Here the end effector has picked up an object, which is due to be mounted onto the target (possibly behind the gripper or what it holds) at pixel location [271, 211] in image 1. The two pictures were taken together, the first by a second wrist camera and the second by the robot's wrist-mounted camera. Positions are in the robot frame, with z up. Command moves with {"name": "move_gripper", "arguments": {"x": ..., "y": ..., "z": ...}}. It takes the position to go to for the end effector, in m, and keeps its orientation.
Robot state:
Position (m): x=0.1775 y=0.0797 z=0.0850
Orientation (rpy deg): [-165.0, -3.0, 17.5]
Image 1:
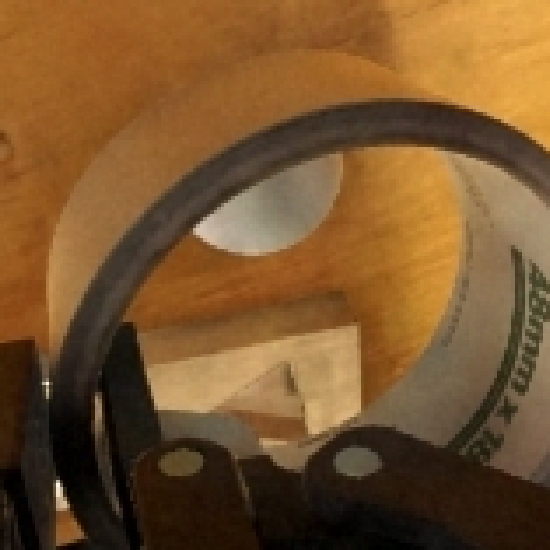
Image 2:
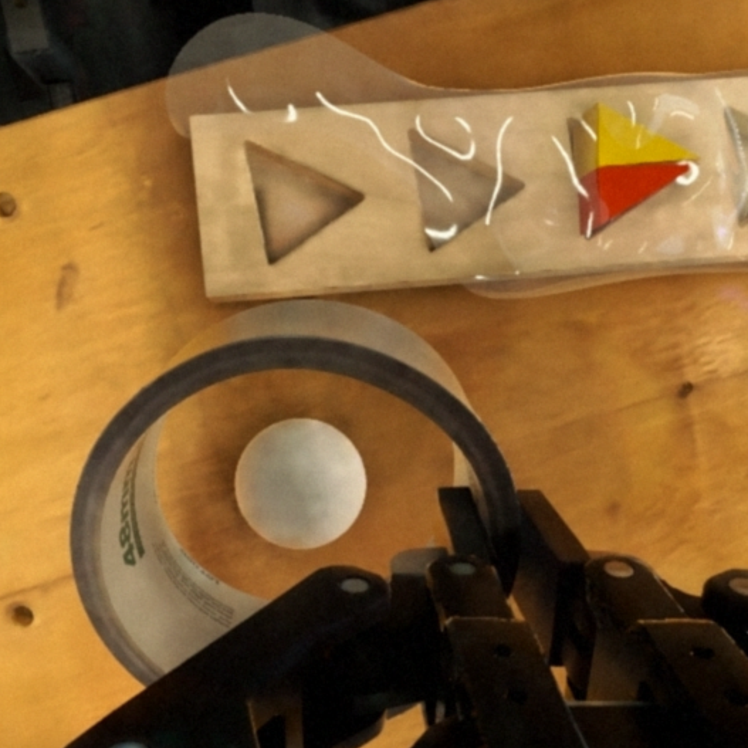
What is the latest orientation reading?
[-165.0, -3.0, 17.5]
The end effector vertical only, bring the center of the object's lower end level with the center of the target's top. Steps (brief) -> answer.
Now at x=0.1775 y=0.0797 z=0.0850
Move by x=0.0000 y=0.0000 z=-0.0139
x: 0.1775 + 0.0000 = 0.1775
y: 0.0797 + 0.0000 = 0.0797
z: 0.0850 - 0.0139 = 0.0711
Answer: {"name": "move_gripper", "arguments": {"x": 0.1775, "y": 0.0797, "z": 0.0711}}
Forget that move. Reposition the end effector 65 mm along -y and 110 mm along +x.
{"name": "move_gripper", "arguments": {"x": 0.2875, "y": 0.0147, "z": 0.0850}}
